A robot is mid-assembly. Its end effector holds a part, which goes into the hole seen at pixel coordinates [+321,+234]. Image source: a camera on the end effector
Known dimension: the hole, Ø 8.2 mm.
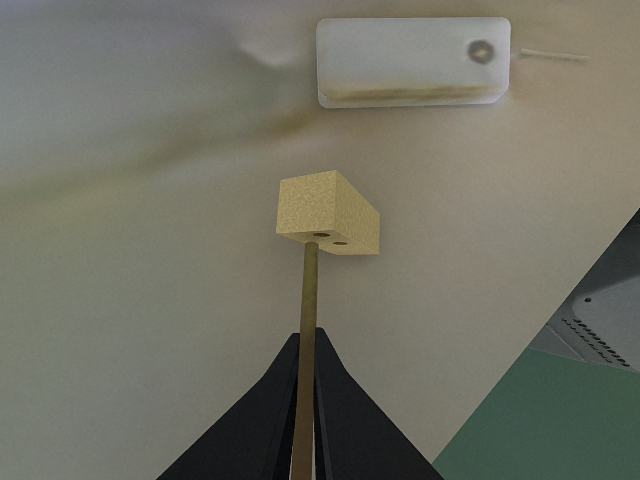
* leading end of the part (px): (311, 244)
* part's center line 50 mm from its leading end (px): (306, 352)
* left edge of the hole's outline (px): (312, 234)
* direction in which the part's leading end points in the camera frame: [0.02, -0.87, 0.49]
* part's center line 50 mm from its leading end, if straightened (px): (305, 350)
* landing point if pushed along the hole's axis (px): (312, 238)
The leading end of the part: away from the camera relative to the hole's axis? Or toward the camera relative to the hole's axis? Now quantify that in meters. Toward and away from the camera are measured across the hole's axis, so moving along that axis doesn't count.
Unclear from this view: probably between 0.0040 m away and 0.0140 m away. A closer look or another angle would help.
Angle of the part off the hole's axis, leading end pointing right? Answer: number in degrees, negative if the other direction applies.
-1.1
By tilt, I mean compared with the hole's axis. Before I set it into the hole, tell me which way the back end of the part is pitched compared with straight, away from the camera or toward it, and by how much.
Toward the camera by 18.6°
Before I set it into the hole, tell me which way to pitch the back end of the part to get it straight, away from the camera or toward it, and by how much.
Away from the camera by 18.6°
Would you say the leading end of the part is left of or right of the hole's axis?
left
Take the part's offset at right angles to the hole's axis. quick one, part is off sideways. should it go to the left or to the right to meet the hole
to the right
